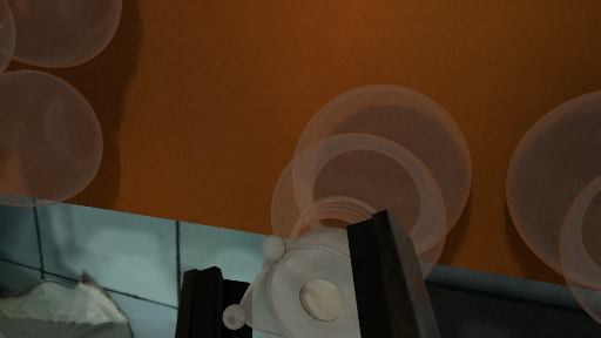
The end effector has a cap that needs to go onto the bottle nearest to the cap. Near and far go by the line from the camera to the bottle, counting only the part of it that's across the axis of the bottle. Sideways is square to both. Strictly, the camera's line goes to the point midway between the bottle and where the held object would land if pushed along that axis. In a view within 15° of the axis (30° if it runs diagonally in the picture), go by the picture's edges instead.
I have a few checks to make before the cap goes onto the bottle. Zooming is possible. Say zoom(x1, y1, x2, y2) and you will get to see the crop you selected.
zoom(240, 128, 450, 338)
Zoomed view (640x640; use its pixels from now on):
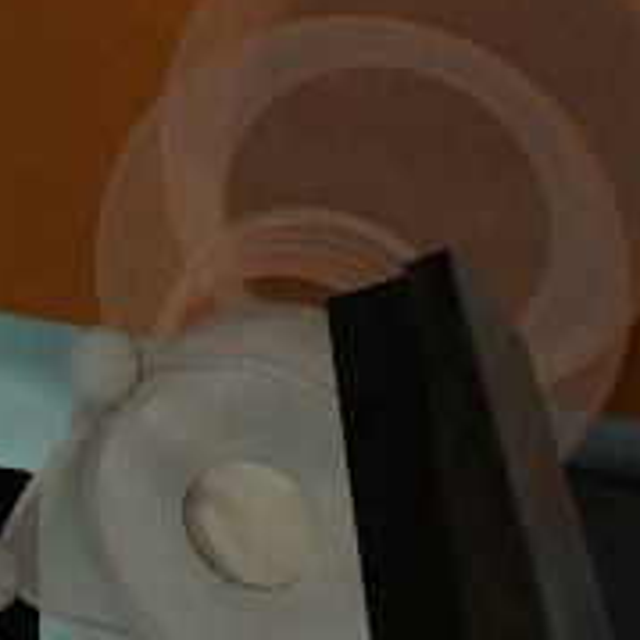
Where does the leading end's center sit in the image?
(289, 463)
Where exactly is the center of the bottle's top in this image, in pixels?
(289, 405)
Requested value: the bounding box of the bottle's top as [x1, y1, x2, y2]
[146, 262, 443, 540]
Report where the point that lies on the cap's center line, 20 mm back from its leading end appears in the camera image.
(234, 549)
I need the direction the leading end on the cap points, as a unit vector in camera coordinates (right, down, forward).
[0.34, -0.20, 0.92]
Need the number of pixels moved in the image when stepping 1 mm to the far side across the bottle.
7.3
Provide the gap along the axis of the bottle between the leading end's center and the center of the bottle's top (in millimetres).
8
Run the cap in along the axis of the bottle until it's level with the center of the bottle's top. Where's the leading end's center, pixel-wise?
(305, 429)
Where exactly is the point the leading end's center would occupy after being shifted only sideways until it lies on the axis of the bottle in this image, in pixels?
(272, 438)
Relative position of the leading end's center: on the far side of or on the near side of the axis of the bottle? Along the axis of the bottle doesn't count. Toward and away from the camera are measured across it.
Far side
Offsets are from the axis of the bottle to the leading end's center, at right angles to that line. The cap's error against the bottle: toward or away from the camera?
Away
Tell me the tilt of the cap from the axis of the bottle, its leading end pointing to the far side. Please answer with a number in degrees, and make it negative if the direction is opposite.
3
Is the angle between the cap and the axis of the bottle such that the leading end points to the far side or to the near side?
Far side
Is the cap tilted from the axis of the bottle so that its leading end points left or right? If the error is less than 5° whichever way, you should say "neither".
neither
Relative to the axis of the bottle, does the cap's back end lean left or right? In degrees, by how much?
4° left
